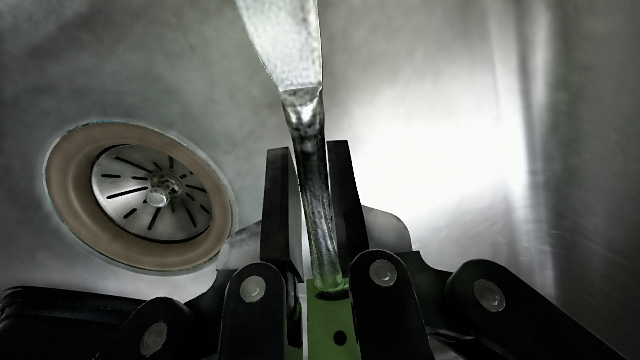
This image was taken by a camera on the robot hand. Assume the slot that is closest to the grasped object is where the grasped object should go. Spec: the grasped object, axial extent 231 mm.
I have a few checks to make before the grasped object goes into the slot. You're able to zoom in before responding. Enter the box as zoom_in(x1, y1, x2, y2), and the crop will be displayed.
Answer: zoom_in(280, 240, 390, 350)
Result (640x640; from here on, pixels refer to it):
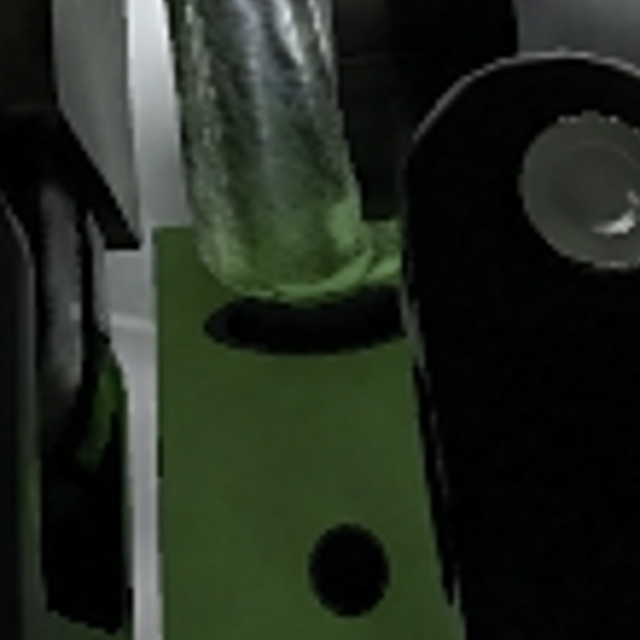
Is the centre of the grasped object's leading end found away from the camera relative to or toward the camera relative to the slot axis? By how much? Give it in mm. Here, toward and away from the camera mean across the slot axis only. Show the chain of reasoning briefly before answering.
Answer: Leading end at (315, 293), slot at (323, 317)
Gap along the axis ≈ 15.9 mm
Pushed straight in, it lands at (323, 346)
Its miss has a component of 28.9 px toward the camera
Scale that way ≈ 9.08 px/mm
Offset = 28.9 / 9.08 = 3.2 mm
Final answer: toward, 3.2 mm
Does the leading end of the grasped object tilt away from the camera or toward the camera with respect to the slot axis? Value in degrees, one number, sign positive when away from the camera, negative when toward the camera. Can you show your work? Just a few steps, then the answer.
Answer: If it were straight, the grasped object would be seen about 21° from end-on
It's seen about 24° from end-on
Its back end leans 24 - 21 = 3° away from the camera, so its leading end points toward the camera
Final answer: -3
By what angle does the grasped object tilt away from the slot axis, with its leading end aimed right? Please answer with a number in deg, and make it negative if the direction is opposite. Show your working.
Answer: Leading end at (315, 293)
30 mm back along its center line: (289, 152)
If it were straight, that would be at (295, 168)
The difference has a component of 4.1 px left
At about 10.85 px/mm, that's 4.1 / 10.85 = 0.4 mm
Its back end leans asin(0.4 / 30) = 1° that way, so its leading end points right
Final answer: 1
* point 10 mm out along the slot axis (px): (318, 284)
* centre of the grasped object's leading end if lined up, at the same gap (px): (315, 262)
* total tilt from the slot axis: 3 degrees
